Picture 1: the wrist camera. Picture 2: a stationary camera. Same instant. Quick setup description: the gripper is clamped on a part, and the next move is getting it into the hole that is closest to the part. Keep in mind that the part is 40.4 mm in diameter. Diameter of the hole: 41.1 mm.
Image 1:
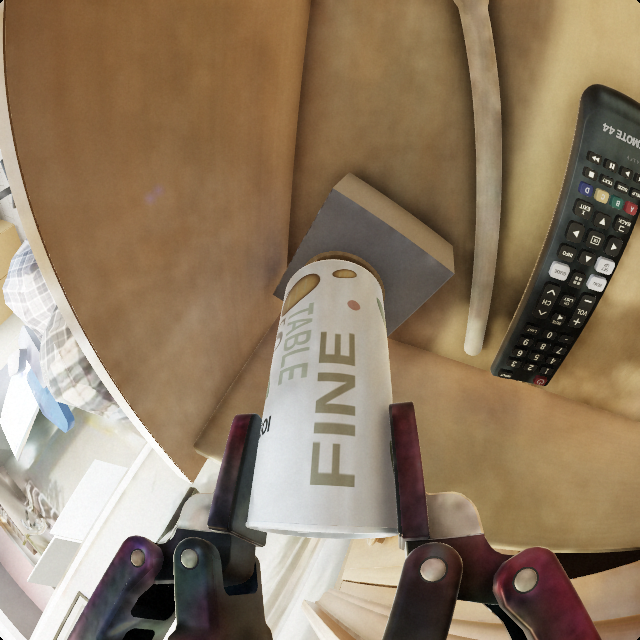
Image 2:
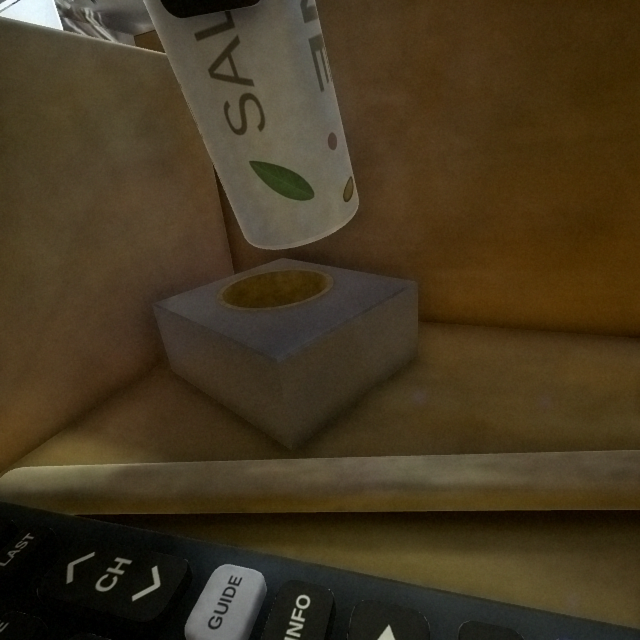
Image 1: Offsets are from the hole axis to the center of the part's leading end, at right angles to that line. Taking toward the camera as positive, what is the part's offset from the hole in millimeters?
15 mm
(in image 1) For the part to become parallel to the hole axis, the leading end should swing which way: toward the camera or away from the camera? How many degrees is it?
0°
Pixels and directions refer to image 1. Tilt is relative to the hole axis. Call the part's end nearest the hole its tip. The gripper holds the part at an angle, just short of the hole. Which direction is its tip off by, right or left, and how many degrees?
Left, 16 degrees
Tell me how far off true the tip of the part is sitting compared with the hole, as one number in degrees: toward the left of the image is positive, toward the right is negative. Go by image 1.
16°
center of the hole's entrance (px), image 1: x=341, y=290
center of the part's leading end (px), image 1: x=333, y=295
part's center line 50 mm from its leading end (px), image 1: x=329, y=403
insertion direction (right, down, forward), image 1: [0.32, -0.63, 0.70]
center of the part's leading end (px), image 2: x=302, y=220
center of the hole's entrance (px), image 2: x=275, y=286
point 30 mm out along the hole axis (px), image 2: x=262, y=207
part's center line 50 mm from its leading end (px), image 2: x=246, y=48
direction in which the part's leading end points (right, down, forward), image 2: [0.27, 0.76, 0.60]
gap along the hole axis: 2.5 cm
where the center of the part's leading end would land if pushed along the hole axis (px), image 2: x=310, y=289
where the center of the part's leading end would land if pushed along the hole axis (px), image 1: x=348, y=265
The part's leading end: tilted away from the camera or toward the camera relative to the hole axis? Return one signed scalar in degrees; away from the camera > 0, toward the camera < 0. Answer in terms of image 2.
12
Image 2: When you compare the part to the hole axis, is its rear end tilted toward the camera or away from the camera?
toward
